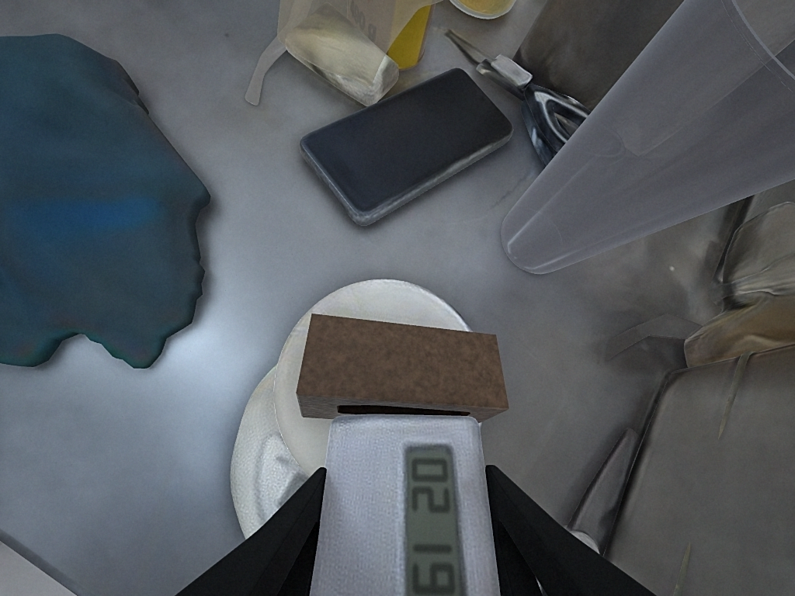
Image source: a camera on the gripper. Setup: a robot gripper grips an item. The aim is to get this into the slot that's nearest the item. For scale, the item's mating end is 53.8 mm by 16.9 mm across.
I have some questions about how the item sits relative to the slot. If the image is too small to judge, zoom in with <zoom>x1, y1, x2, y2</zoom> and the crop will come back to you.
<zoom>250, 266, 580, 596</zoom>
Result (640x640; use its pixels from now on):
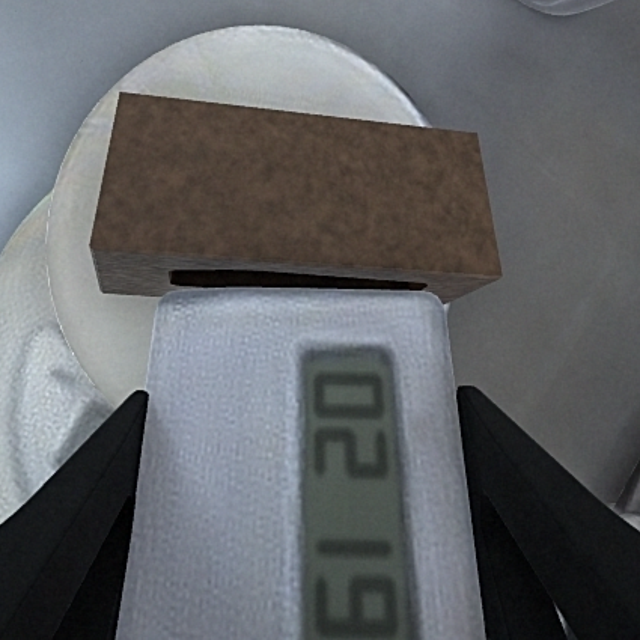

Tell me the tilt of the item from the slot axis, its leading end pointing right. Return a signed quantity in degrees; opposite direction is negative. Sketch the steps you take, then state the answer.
Leading end at [301, 295]
30 mm back along its center line: [300, 489]
If it were straight, that would be at [300, 489]
The difference has a component of 0.2 px right
At about 6.16 px/mm, that's 0.2 / 6.16 = 0.0 mm
Its rear end leans asin(0.0 / 30) = 0° that way
=> 0

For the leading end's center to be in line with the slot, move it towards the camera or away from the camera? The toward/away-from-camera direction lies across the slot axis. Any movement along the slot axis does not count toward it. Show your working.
Leading end at [301, 295], slot at [299, 284]
Gap along the axis ≈ 4.5 mm
Pushed straight in, it lands at [301, 271]
Its miss has a component of 13.1 px towards the camera
Scale that way ≈ 1.2 px/mm
Offset = 13.1 / 1.2 = 10.9 mm
=> away

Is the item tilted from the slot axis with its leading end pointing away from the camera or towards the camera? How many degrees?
0 deg

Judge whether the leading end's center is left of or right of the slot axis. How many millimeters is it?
right, 0.4 mm

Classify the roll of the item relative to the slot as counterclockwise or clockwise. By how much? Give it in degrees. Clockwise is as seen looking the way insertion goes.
counterclockwise, 12 deg

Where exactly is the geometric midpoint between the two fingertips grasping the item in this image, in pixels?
[301, 417]

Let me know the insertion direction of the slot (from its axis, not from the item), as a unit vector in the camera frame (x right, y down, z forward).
[0.02, -0.84, 0.55]

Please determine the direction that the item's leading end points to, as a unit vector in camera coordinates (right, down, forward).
[0.02, -0.83, 0.55]

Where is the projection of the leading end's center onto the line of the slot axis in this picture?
[299, 306]
